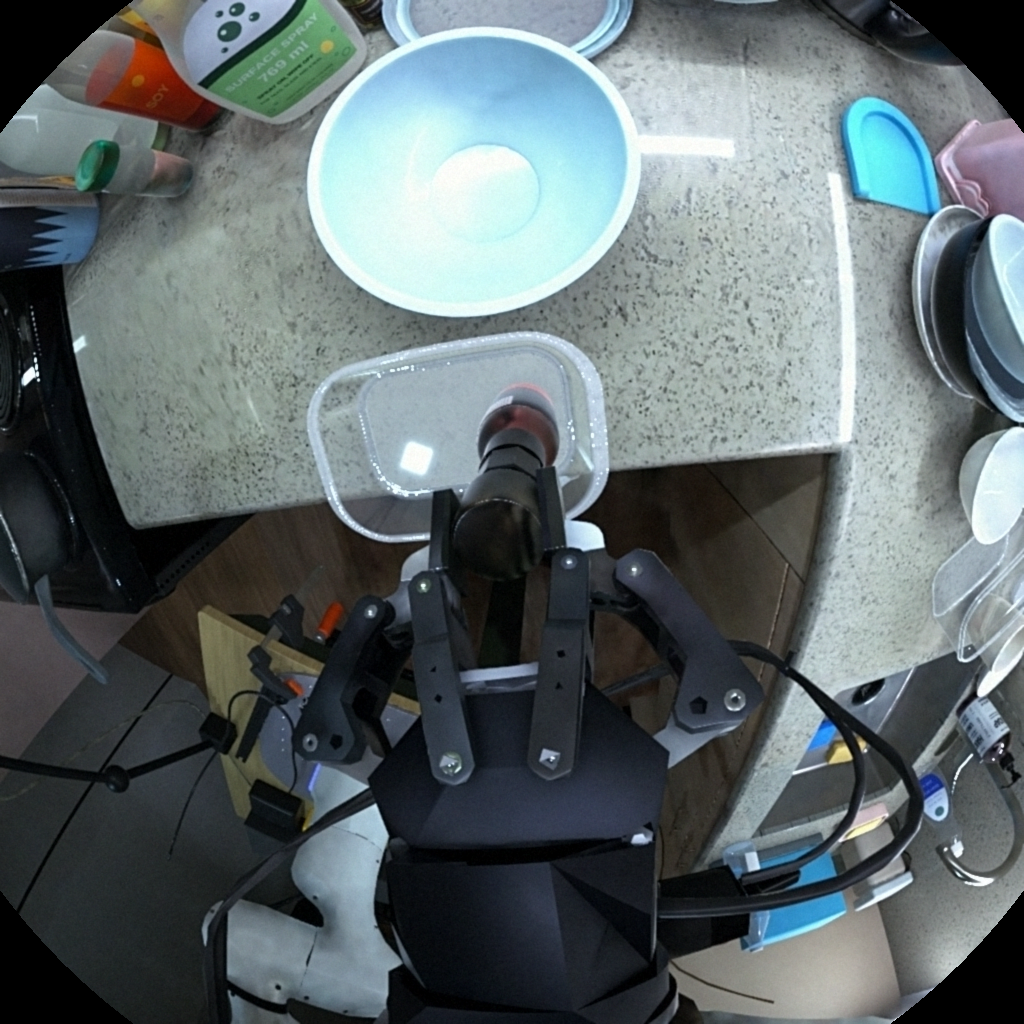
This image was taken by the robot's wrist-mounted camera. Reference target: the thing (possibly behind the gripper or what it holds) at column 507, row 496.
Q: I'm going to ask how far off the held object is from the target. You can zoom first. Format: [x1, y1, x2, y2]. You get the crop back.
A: [430, 450, 560, 580]
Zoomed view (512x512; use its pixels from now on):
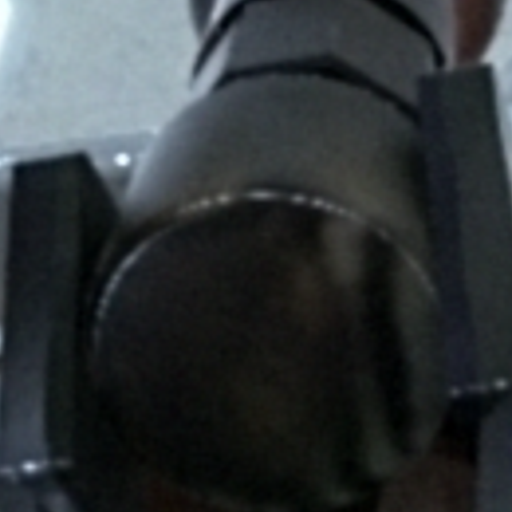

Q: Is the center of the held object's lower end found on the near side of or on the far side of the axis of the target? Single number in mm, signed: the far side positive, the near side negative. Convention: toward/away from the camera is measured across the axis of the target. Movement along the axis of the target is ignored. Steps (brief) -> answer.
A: Leading end at (293, 232), target at (305, 184)
Gap along the axis ≈ 4.5 mm
Pushed straight on, it lands at (297, 213)
Its miss has a component of 29.7 px to the far side
Scale that way ≈ 8.91 px/mm
Offset = 29.7 / 8.91 = 3.3 mm
Answer: 3.3

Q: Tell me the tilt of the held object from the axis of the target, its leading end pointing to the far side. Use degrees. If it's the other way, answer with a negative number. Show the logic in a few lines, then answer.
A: Leading end at (293, 232)
20 mm back along its center line: (276, 333)
If it were straight, that would be at (273, 328)
The difference has a component of 4.7 px to the far side
At about 9.72 px/mm, that's 4.7 / 9.72 = 0.5 mm
Its rear end leans asin(0.5 / 20) = 1° that way, so its leading end points to the near side
Answer: -1

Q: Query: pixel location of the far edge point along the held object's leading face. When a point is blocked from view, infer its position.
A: (264, 374)

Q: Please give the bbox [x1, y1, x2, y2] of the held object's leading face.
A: [127, 72, 462, 378]

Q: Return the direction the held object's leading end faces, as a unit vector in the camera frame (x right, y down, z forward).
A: [0.06, -0.46, 0.89]

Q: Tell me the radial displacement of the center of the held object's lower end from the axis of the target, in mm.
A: 3.3 mm
